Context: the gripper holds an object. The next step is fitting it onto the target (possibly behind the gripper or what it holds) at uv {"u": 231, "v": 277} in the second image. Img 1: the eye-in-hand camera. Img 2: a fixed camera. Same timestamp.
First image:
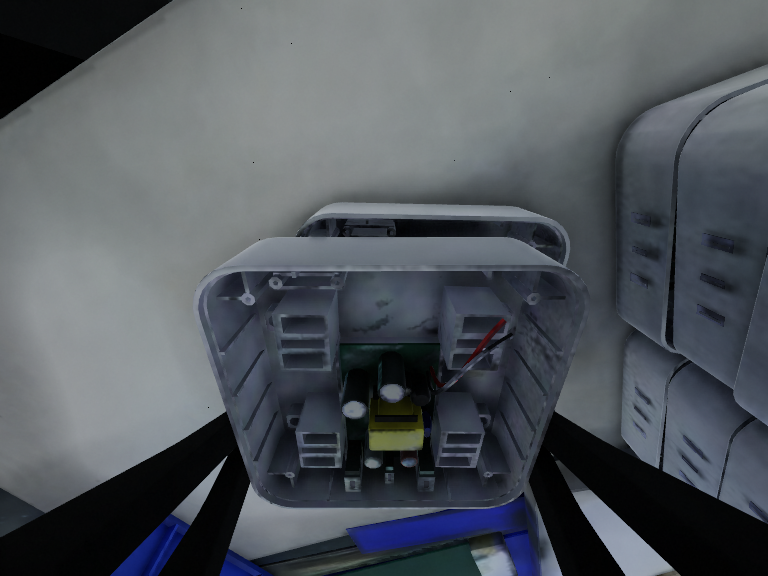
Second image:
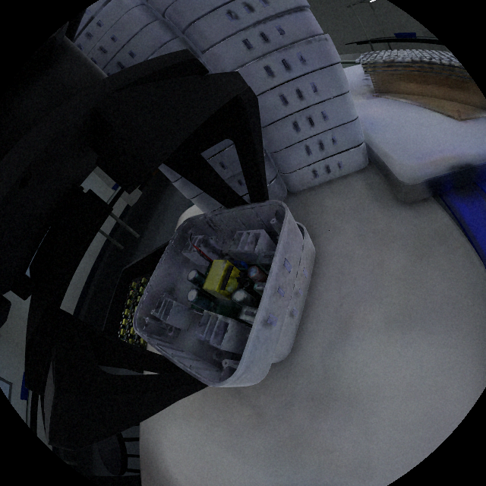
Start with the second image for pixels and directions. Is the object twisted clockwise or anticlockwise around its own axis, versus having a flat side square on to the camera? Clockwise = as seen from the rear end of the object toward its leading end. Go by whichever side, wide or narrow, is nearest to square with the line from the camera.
Anticlockwise

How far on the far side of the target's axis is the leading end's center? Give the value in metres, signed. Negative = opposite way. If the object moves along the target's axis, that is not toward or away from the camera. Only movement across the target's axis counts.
-0.0088

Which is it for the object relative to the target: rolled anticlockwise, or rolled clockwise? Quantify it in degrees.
Anticlockwise, 1 degree

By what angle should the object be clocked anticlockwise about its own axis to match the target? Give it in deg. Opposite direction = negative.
-1

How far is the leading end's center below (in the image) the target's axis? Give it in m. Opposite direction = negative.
0.0116

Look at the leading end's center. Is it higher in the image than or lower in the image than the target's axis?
Lower

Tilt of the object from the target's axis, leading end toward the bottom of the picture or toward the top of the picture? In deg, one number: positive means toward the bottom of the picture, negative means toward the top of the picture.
0

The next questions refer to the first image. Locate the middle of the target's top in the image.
x=424, y=337

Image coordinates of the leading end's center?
x=388, y=361

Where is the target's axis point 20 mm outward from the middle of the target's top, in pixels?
x=432, y=374

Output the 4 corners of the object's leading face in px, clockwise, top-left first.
x=231, y=236, x=547, y=236, x=494, y=445, x=282, y=446

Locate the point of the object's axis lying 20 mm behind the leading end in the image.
x=389, y=406

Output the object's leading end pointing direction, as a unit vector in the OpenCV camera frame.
[0.00, -0.43, 0.90]

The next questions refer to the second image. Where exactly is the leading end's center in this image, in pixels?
x=220, y=291

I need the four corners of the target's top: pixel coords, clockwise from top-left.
x=212, y=228, x=310, y=219, x=269, y=368, x=167, y=321

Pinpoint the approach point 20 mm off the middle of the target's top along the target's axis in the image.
x=213, y=263

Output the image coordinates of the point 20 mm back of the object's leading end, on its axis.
x=198, y=277

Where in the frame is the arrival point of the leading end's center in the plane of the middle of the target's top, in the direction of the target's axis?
x=228, y=296

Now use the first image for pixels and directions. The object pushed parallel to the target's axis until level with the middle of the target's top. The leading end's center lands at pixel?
x=388, y=346
